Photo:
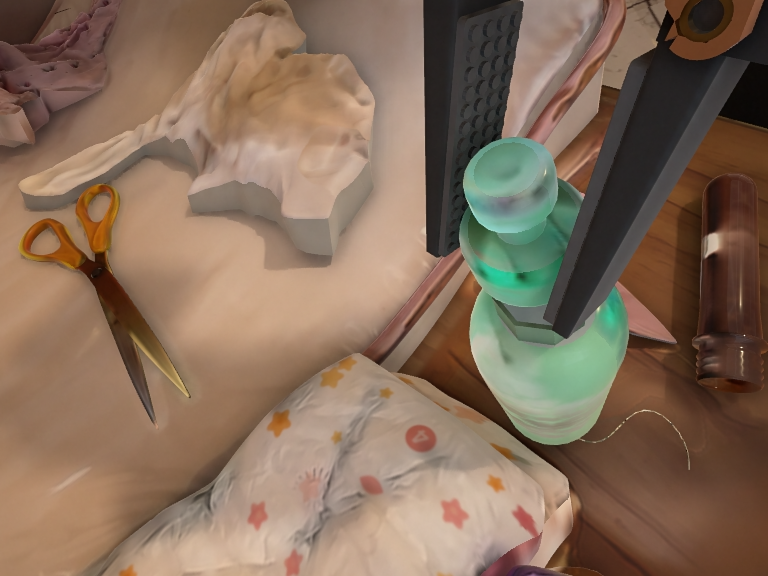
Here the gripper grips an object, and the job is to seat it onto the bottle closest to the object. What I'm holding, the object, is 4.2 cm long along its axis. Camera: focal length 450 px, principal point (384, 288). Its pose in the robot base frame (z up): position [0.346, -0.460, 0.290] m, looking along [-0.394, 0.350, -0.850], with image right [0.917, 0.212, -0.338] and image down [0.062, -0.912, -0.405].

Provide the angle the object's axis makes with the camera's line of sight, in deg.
26

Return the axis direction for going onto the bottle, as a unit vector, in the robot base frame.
[0.00, 0.00, -1.00]

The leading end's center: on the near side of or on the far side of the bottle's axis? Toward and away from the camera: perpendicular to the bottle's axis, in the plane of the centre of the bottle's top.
far side

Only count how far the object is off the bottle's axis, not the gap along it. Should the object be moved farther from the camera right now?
No

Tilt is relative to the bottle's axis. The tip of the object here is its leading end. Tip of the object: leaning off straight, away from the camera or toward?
Away

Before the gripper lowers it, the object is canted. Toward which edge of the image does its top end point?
Left

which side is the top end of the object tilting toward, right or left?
left

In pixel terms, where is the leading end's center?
(528, 253)

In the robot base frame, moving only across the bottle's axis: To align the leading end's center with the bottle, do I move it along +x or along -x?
+x

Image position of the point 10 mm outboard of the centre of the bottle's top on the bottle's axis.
(538, 271)

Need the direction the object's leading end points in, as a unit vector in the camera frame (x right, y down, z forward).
[0.39, 0.36, 0.85]

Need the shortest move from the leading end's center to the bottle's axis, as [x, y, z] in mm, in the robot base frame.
[3.5, -7.7, 0.0]

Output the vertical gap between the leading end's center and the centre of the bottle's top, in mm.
6

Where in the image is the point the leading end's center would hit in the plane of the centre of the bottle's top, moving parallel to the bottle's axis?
(529, 262)

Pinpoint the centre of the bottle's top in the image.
(539, 286)

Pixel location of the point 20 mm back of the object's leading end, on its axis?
(519, 219)

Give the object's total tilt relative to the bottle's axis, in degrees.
4
